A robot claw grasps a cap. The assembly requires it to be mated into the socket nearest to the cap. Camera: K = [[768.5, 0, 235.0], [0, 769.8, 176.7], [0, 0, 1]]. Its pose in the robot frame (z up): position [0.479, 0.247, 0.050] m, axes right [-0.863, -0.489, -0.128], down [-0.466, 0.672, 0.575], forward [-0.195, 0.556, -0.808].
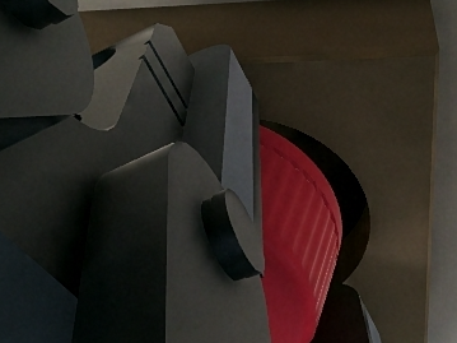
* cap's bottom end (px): (224, 214)
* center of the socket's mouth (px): (246, 223)
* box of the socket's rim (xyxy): [126, 117, 370, 311]
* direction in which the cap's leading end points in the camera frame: [0.26, -0.57, 0.78]
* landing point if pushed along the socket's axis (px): (229, 193)
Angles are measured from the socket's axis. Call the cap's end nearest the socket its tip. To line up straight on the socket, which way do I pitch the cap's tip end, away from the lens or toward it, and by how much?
Away from the lens, 1.9°
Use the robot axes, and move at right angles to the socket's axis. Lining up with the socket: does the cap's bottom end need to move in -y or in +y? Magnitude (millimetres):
+y, 3.0 mm
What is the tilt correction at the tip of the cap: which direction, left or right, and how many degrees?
Left, 7.8°
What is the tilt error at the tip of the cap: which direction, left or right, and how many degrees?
Right, 7.8°
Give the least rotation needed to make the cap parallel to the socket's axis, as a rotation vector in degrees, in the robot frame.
[5, -7, 0]
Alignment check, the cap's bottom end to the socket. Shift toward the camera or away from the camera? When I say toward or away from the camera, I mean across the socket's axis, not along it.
away
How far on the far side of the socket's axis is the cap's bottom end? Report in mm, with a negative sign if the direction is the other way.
-4.3
